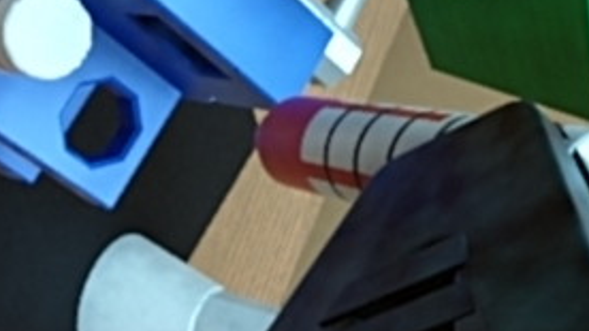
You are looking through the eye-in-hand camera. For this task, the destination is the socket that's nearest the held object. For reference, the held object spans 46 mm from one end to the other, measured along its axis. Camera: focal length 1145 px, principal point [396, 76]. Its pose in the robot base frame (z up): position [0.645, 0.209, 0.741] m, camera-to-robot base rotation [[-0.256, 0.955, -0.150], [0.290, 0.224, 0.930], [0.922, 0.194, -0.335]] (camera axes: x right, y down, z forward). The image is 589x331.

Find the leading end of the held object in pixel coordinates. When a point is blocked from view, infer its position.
[285, 139]

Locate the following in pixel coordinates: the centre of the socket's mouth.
[101, 122]

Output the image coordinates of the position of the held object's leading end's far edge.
[319, 145]

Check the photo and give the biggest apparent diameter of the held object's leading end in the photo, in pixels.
79

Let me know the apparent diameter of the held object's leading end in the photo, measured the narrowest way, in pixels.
70

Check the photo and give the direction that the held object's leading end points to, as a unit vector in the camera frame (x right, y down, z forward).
[-0.53, -0.04, 0.84]

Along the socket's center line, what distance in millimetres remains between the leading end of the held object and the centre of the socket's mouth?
35.4 mm

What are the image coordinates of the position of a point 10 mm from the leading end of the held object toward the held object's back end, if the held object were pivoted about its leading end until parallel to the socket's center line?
[351, 151]

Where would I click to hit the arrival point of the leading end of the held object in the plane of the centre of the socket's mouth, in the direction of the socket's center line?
[106, 107]

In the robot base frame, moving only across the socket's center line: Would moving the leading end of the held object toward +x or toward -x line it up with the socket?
+x

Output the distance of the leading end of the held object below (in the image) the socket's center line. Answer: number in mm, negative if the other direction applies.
-1.9

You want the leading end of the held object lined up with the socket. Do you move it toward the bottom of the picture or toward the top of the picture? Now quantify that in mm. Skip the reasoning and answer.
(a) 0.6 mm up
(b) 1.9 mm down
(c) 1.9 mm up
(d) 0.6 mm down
b

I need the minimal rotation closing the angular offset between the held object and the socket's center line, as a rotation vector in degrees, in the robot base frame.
[-11, -1, -1]

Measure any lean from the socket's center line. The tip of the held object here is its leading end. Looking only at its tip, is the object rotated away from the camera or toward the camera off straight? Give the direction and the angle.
Away from the camera, 11°
